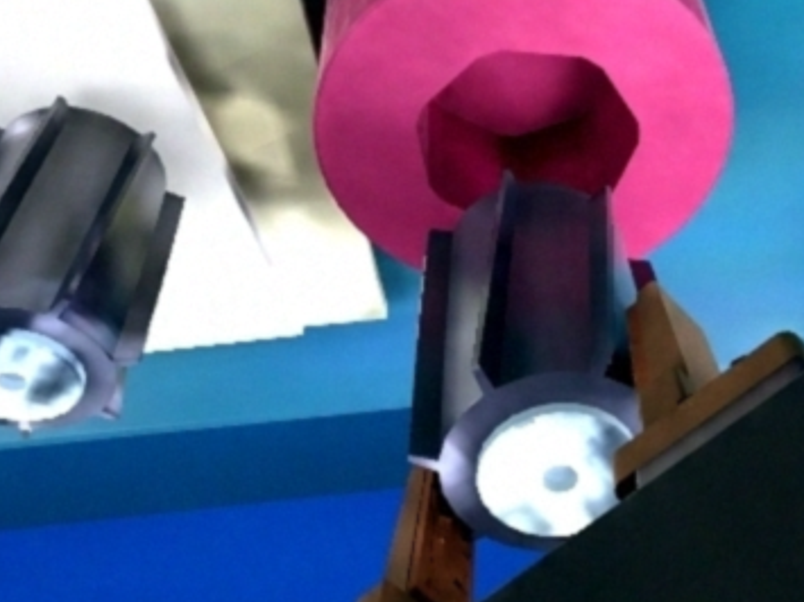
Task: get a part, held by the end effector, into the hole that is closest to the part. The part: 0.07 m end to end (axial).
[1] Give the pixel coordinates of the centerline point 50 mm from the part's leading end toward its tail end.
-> (551, 404)

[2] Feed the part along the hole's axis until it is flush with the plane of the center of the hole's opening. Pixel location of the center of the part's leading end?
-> (528, 190)

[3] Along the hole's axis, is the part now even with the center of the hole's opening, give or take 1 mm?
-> no

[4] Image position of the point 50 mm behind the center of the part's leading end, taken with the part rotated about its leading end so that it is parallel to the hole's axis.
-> (555, 446)

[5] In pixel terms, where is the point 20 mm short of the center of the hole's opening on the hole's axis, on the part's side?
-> (535, 202)

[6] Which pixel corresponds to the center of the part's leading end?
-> (535, 262)

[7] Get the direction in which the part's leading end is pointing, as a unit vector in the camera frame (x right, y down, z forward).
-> [-0.11, -0.55, 0.83]

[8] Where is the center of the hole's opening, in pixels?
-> (528, 144)

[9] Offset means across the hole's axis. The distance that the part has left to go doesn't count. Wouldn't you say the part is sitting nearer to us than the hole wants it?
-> No

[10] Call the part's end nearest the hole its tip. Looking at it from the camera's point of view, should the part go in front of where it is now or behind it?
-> front

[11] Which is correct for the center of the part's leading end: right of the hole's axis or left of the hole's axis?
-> left

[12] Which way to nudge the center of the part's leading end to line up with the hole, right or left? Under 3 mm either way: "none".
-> none

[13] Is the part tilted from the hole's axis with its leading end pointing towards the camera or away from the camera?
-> away

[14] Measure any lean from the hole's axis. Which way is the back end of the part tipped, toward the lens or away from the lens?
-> Toward the lens
